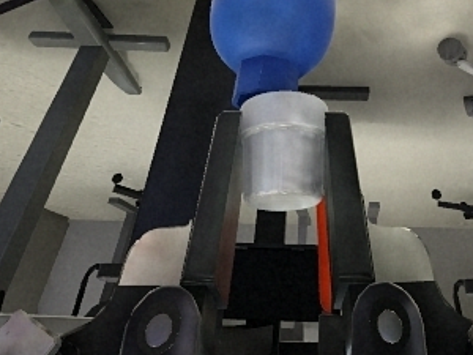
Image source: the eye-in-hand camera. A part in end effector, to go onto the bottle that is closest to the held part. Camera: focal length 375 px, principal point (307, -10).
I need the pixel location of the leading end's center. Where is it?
(284, 109)
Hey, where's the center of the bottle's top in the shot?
(264, 104)
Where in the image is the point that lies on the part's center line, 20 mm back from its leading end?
(283, 187)
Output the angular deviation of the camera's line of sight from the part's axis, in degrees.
66°
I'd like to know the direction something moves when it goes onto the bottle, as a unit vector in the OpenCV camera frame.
[0.03, -0.75, 0.66]
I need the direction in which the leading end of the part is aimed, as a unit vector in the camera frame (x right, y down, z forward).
[-0.02, -0.75, 0.66]
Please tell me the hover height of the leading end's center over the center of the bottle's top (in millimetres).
3.4 mm
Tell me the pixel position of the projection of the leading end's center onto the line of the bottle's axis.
(263, 115)
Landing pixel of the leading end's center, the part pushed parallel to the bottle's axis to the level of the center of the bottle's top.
(285, 98)
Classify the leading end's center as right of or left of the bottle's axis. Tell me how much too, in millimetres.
right, 5.9 mm
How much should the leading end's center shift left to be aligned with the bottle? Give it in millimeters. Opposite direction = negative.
+5.9
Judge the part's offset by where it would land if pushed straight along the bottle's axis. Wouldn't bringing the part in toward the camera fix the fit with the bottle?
No
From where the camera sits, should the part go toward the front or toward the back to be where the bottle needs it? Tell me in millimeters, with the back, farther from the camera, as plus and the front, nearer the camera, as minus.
+4.9 mm
